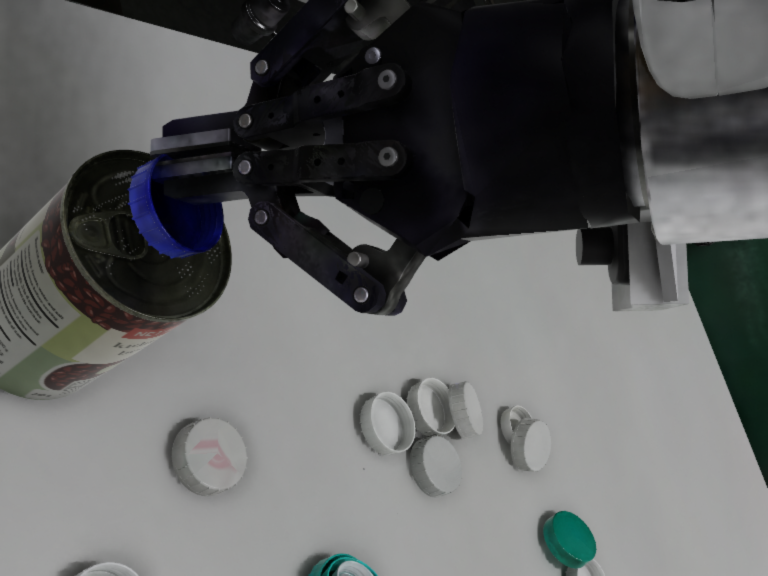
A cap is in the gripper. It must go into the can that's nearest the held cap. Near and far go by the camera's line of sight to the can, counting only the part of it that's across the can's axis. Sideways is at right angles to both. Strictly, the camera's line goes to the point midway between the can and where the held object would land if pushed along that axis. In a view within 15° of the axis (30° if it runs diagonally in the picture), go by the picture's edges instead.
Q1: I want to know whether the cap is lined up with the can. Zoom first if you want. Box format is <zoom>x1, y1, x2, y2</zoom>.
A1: <zoom>0, 70, 290, 360</zoom>
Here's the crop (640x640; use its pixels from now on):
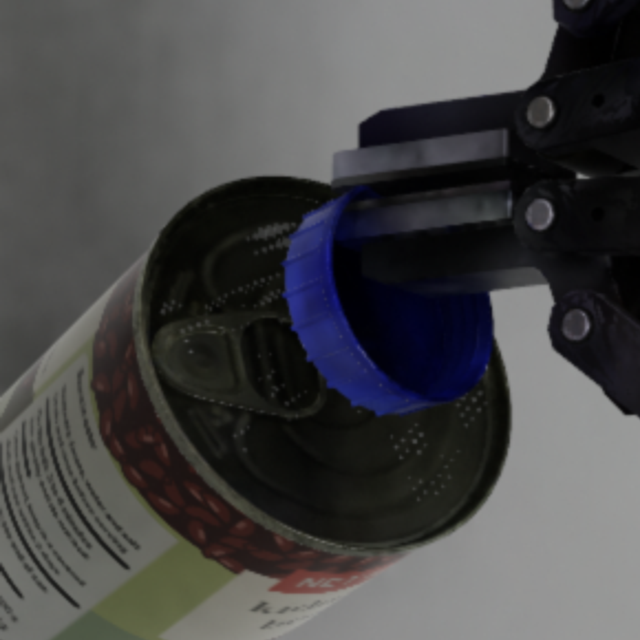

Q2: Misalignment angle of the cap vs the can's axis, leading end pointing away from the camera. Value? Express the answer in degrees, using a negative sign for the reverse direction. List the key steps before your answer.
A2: Leading end at (366, 310)
10 mm back along its center line: (408, 294)
If it were straight, that would be at (397, 285)
The difference has a component of 4.0 px away from the camera
At about 4.22 px/mm, that's 4.0 / 4.22 = 0.9 mm
Its tail end leans asin(0.9 / 10) = 5° that way, so its leading end points toward the camera
Answer: -5

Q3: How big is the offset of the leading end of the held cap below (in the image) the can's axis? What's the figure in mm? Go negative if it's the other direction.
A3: -3.7

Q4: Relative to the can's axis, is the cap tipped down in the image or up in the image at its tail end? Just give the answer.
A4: Down

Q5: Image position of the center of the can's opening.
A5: (339, 359)

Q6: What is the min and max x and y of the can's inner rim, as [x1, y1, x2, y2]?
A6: [145, 181, 507, 546]

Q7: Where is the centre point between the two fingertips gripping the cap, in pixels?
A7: (367, 208)

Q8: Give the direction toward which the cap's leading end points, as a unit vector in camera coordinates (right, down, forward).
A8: [-0.84, 0.24, 0.48]

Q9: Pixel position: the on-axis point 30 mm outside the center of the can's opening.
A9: (430, 286)

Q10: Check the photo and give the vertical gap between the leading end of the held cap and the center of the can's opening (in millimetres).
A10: 15.3 mm

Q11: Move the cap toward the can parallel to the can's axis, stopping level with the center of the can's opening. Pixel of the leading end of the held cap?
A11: (321, 347)
